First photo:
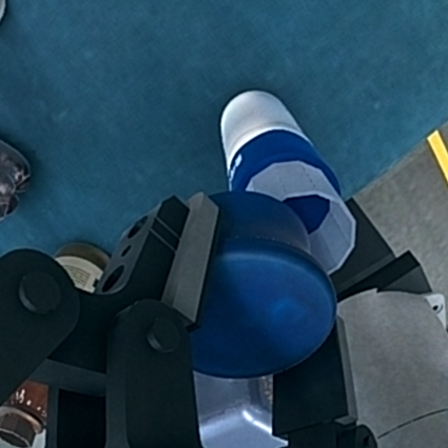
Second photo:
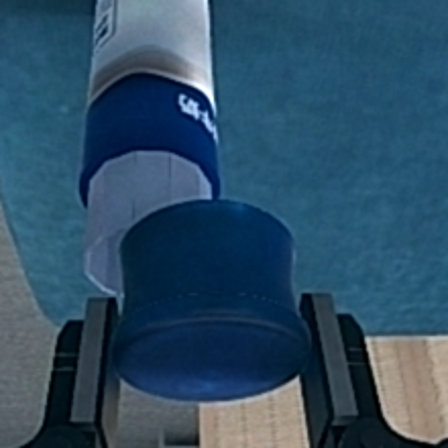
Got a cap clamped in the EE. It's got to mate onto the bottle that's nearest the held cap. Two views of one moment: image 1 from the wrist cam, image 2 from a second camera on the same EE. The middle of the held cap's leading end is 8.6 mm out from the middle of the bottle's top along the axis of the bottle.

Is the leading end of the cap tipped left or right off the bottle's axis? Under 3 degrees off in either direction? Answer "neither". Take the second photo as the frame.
neither
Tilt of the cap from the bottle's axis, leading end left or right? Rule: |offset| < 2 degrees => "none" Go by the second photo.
none
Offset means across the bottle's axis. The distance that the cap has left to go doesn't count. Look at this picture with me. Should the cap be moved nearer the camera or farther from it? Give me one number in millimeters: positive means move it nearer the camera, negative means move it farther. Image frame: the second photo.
-16.5 mm
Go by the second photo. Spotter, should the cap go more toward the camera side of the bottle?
No
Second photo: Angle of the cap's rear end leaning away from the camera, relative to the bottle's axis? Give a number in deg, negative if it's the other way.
-1
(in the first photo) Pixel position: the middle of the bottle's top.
(302, 241)
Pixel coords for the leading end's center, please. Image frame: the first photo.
(237, 255)
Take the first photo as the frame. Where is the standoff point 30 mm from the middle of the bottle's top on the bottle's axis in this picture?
(323, 297)
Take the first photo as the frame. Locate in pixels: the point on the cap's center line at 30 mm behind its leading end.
(243, 321)
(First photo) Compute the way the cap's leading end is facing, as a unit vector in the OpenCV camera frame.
[-0.05, -0.33, 0.94]
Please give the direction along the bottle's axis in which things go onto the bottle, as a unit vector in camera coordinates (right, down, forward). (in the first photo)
[-0.06, -0.31, 0.95]
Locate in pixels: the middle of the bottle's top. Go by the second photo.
(149, 266)
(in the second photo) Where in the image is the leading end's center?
(207, 256)
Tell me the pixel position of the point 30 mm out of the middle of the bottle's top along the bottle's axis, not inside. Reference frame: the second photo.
(148, 358)
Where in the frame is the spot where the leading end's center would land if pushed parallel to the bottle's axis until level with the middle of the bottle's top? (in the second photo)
(205, 230)
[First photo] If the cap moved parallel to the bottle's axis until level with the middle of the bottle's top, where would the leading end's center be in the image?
(235, 240)
